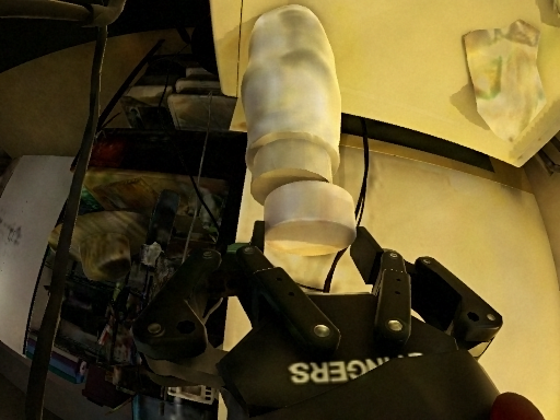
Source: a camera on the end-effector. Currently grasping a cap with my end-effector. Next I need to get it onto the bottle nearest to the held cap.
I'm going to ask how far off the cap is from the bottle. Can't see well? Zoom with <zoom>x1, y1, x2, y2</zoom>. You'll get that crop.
<zoom>230, 70, 430, 270</zoom>
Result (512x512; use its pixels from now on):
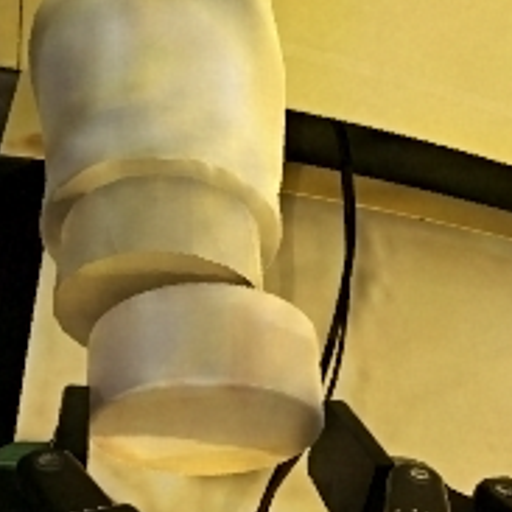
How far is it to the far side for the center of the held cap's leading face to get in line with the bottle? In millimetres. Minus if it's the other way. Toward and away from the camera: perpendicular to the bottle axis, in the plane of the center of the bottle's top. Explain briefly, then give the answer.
Leading end at (202, 346), bottle at (159, 315)
Gap along the axis ≈ 3.3 mm
Pushed straight on, it lands at (202, 335)
Its miss has a component of 19.5 px to the far side
Scale that way ≈ 1.93 px/mm
Offset = 19.5 / 1.93 = 10.1 mm
So: -10.1
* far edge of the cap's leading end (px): (199, 396)
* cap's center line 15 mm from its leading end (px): (203, 396)
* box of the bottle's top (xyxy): [53, 251, 264, 364]
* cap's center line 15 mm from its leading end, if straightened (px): (203, 397)
